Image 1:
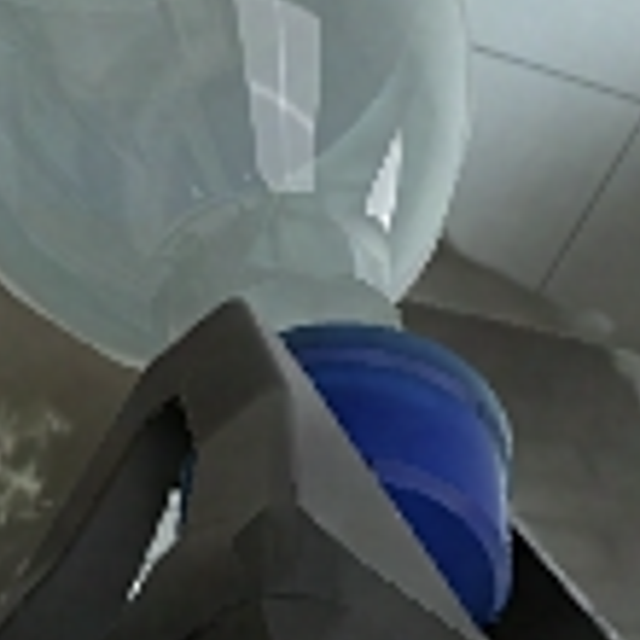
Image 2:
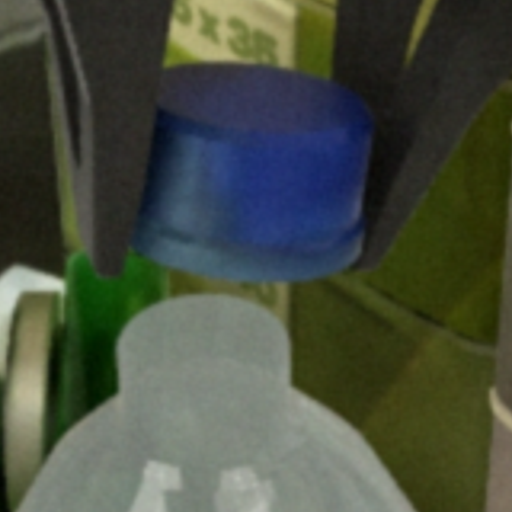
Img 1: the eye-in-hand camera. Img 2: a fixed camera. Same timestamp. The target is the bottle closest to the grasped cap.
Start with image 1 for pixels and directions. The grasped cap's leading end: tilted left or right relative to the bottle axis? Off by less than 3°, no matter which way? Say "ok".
right
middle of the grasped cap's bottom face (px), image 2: [235, 230]
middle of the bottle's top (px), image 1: [297, 360]
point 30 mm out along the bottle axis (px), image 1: [363, 538]
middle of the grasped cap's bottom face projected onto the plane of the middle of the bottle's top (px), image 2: [238, 355]
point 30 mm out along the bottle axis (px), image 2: [195, 179]
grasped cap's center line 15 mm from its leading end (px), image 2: [248, 130]
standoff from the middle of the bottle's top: 0.0229 m
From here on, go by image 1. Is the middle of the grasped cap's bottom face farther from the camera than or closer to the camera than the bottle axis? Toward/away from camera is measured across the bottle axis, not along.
closer
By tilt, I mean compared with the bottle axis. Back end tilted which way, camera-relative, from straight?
Toward the camera.
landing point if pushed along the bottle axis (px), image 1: [294, 321]
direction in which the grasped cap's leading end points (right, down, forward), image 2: [-0.06, 0.90, 0.44]
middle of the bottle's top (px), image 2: [202, 345]
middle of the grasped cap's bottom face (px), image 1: [344, 453]
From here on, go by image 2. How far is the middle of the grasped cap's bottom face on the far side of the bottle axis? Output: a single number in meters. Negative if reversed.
-0.0028
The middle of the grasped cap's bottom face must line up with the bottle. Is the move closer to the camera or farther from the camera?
farther
